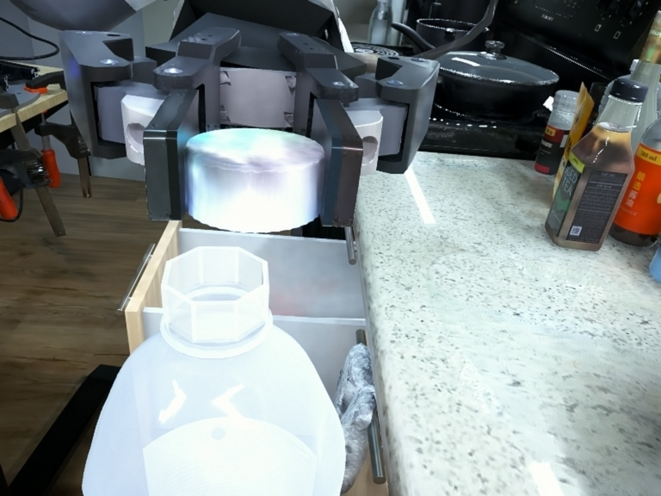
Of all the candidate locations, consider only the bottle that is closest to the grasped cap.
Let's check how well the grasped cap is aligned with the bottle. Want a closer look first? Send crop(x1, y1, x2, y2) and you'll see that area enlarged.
crop(80, 100, 350, 370)
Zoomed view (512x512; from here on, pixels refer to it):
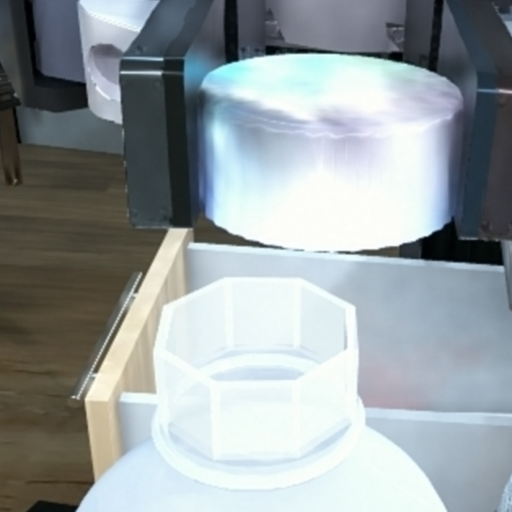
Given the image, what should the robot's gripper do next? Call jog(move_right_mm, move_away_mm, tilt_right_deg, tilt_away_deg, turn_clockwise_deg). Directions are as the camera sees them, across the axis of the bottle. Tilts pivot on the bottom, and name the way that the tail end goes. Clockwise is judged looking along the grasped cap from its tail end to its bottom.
jog(-9.4, -3.0, 0, -4, 0)
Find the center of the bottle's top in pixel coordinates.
(259, 328)
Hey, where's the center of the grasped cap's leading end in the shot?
(330, 197)
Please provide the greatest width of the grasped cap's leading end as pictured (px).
261 px
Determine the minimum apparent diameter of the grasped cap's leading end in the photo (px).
100 px
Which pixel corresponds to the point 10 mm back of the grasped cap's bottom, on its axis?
(331, 124)
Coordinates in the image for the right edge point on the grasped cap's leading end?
(458, 199)
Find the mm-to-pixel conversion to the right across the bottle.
7.5
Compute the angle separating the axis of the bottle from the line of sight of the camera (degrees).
56°
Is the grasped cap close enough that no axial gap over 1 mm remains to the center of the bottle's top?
no
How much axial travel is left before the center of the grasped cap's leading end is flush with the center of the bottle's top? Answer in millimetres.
18.6 mm
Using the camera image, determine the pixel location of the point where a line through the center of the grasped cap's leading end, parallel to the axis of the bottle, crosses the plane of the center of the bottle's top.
(327, 315)
